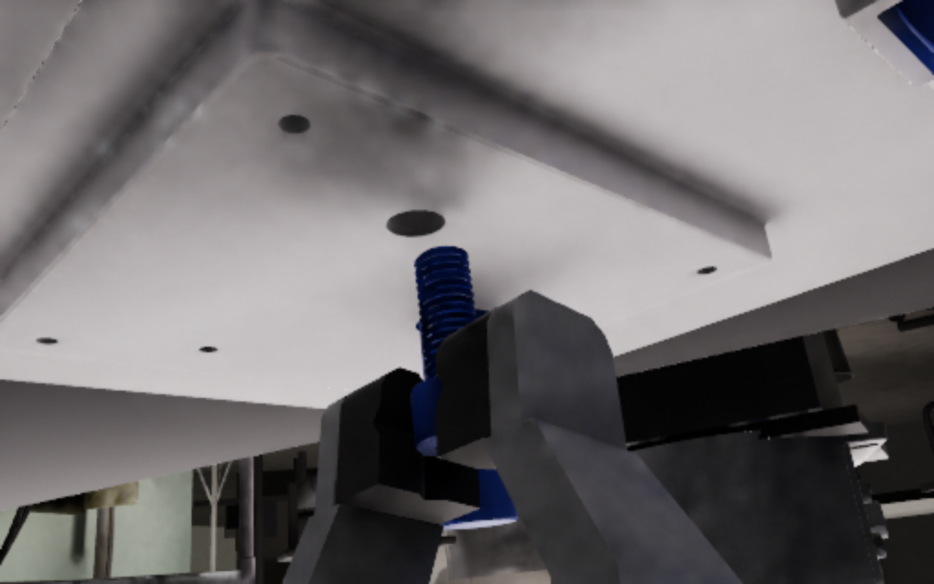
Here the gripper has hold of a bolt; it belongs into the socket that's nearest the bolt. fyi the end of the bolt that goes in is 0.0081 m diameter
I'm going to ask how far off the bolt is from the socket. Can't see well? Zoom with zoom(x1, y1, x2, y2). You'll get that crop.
zoom(370, 170, 590, 390)
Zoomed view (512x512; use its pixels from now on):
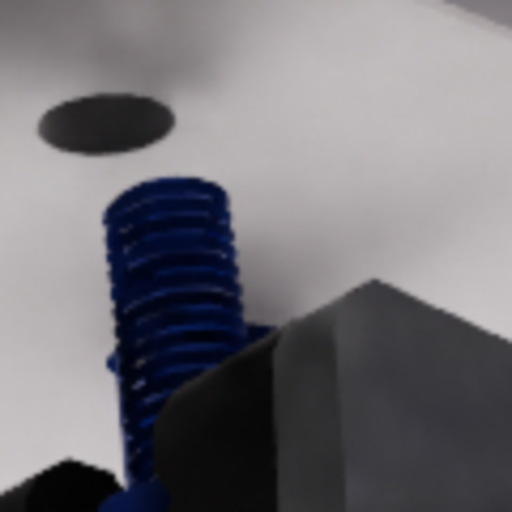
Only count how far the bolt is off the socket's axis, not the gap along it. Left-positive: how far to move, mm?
3.3 mm
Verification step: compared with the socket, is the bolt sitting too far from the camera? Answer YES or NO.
NO
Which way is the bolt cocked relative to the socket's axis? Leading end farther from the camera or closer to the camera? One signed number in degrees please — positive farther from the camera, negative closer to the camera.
5
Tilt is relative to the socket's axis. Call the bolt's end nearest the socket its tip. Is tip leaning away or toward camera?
away
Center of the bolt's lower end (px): (165, 205)
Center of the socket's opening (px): (106, 126)
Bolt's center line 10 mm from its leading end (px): (182, 347)
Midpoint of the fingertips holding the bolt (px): (201, 429)
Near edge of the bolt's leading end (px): (163, 173)
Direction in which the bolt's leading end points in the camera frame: [-0.12, -0.89, 0.44]
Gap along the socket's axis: 6.7 mm
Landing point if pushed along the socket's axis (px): (156, 110)
